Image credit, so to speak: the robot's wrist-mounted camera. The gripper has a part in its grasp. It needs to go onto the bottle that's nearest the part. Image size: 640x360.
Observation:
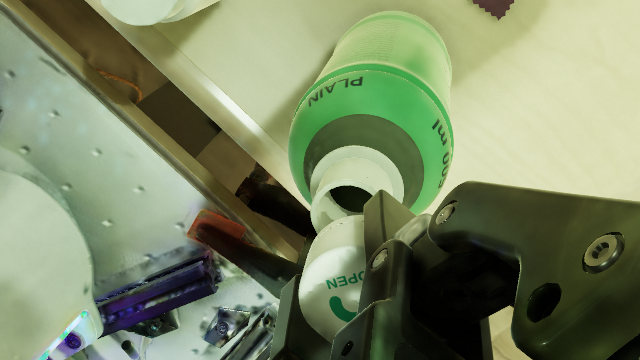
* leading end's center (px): (361, 265)
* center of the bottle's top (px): (348, 216)
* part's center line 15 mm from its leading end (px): (357, 290)
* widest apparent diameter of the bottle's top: 79 px
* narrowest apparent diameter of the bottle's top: 70 px
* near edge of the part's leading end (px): (374, 216)
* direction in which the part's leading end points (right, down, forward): [0.14, -0.30, 0.94]
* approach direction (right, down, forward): [0.17, -0.39, 0.91]
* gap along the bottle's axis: 27 mm
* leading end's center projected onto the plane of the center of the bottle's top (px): (371, 223)

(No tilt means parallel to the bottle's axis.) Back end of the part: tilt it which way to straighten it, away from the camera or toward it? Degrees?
Away from the camera, 5°

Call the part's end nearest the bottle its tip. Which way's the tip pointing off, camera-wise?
Away from the camera.

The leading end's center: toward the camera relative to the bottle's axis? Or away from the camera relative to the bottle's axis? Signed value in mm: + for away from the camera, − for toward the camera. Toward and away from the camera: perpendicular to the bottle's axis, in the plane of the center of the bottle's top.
0

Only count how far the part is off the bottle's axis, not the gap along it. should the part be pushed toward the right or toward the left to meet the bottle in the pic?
toward the left

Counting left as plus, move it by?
7 mm
